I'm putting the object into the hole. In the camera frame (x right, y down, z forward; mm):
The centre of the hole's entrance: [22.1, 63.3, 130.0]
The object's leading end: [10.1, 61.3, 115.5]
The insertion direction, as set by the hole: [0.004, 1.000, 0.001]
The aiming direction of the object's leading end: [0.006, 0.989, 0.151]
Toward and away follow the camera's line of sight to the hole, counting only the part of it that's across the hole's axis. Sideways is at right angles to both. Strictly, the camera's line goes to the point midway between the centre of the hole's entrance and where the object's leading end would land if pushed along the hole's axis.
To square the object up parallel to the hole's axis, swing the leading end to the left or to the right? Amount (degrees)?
1° right
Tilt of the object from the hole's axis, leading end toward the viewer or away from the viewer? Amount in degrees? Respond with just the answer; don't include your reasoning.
9° away
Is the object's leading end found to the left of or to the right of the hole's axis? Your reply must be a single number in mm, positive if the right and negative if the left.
-10.0
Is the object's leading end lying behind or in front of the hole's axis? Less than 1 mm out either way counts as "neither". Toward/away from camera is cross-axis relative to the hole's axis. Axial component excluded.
in front
